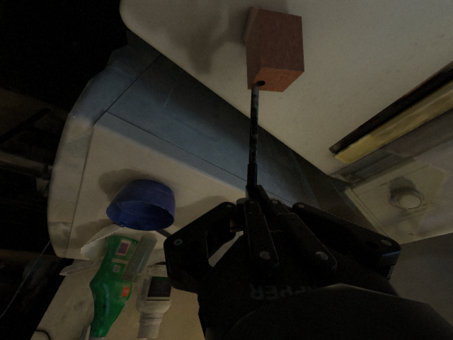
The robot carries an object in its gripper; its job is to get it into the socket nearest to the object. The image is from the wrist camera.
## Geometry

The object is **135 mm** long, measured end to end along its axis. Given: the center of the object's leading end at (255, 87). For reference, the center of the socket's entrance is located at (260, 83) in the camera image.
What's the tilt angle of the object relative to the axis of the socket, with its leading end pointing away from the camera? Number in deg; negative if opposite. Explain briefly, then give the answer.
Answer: If it were straight, the object would be seen about 61° from end-on
It's seen about 59° from end-on
Its rear end leans 61 - 59 = 2° toward the camera, so its leading end points away from the camera
Final answer: 2
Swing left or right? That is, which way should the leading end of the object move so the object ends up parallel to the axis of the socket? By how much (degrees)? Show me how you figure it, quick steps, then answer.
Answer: Leading end at (255, 87)
50 mm back along its center line: (253, 132)
If it were straight, that would be at (257, 132)
The difference has a component of 3.4 px left
At about 0.95 px/mm, that's 3.4 / 0.95 = 3.6 mm
Its rear end leans asin(3.6 / 50) = 4° that way, so its leading end points right
Final answer: Left, 4°
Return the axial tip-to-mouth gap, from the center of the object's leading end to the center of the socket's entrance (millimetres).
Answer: 3.7 mm
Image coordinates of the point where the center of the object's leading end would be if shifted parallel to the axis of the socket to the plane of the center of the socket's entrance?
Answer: (255, 84)
